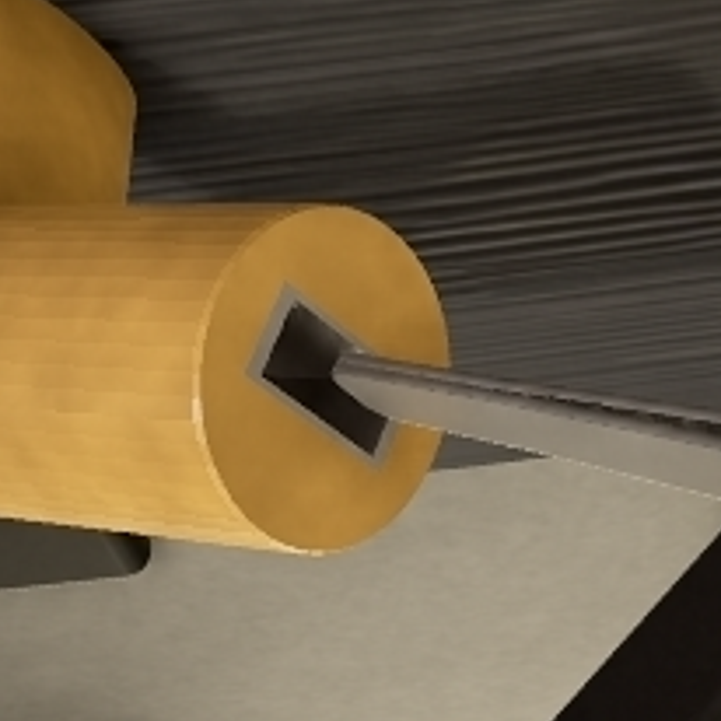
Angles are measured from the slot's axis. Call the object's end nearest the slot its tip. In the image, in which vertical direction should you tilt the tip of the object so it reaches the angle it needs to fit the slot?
Down
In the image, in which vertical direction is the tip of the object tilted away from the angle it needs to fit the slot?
Up
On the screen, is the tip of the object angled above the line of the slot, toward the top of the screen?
Yes
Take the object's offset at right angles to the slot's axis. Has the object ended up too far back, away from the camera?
Yes
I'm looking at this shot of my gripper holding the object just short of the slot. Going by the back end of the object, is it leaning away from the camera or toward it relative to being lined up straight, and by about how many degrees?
Toward the camera, 3°
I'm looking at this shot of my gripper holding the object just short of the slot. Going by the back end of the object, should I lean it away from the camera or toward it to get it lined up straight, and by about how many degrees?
Away from the camera, 3°
